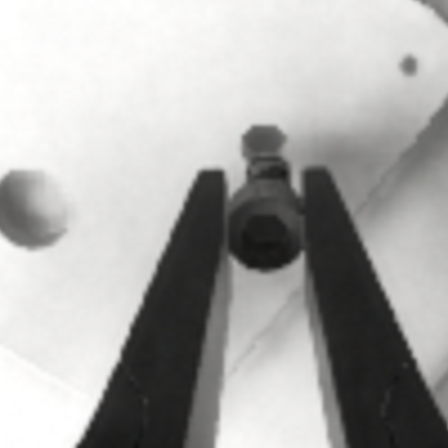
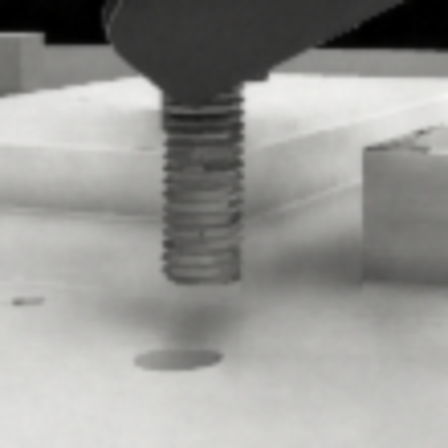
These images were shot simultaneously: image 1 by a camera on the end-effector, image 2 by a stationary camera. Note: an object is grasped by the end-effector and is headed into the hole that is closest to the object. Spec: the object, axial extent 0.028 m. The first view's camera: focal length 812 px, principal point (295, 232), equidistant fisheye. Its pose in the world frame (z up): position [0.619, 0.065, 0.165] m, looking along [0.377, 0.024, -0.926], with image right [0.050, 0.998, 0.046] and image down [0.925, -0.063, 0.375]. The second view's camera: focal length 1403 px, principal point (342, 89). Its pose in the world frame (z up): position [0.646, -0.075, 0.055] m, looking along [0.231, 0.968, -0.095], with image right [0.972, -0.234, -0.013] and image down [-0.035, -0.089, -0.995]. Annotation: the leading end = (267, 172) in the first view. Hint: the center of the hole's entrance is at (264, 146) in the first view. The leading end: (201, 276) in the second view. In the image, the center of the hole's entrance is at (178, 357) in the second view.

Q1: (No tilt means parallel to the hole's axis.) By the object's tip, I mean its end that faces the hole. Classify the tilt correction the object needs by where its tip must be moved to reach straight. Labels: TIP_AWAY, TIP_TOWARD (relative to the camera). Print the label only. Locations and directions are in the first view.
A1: TIP_AWAY

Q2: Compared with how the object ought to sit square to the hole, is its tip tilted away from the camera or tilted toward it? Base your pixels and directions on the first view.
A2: Toward it

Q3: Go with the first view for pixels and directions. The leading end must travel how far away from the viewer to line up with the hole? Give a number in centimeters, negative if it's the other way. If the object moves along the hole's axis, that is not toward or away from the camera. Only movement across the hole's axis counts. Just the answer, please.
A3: -0.26

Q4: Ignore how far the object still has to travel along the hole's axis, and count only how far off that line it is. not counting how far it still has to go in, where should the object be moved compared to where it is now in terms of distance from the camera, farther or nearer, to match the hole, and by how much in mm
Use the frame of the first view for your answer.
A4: nearer, 2.6 mm
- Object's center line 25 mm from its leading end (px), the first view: (265, 227)
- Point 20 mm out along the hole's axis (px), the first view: (265, 179)
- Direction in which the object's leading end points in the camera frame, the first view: [-0.02, -0.41, 0.91]
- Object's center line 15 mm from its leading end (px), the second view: (204, 129)
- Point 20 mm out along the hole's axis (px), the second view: (173, 161)
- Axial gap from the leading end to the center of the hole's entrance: 0.81 cm
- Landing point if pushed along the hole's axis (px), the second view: (203, 354)
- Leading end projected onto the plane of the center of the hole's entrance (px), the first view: (267, 159)

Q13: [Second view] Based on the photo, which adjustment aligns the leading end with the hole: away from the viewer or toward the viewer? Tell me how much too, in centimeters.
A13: Toward, 0.07 cm

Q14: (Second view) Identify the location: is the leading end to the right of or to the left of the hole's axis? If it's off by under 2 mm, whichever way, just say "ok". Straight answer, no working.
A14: Right

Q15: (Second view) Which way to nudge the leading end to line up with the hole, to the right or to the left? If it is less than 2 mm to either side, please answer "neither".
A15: Left
